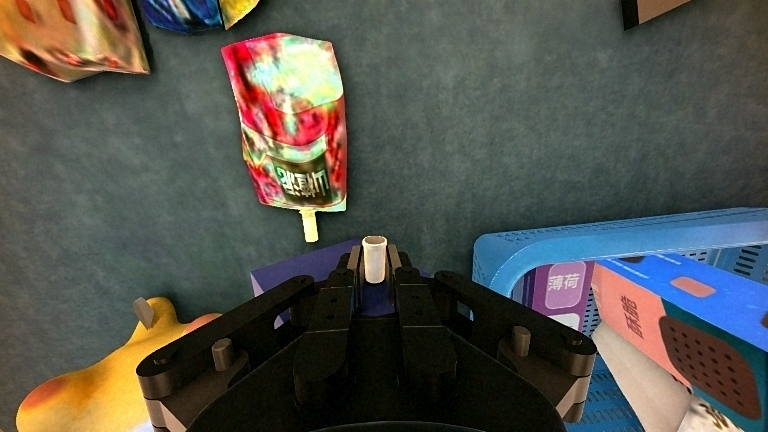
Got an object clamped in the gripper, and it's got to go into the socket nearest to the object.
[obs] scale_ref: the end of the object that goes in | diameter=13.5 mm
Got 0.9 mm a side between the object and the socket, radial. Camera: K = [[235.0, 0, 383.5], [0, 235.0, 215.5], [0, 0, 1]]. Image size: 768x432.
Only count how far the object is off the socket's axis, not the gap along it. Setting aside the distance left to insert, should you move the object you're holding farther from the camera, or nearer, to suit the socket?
Farther
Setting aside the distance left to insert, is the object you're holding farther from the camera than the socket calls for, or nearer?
Nearer
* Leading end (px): (374, 278)
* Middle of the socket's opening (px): (374, 279)
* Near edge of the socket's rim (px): (374, 286)
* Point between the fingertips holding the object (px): (374, 263)
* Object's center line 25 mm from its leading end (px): (374, 243)
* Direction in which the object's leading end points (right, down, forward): [-0.01, 0.95, 0.32]
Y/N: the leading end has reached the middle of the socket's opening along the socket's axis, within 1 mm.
No
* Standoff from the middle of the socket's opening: 5 mm
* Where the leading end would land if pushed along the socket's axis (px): (375, 284)
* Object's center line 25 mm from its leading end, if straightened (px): (374, 243)
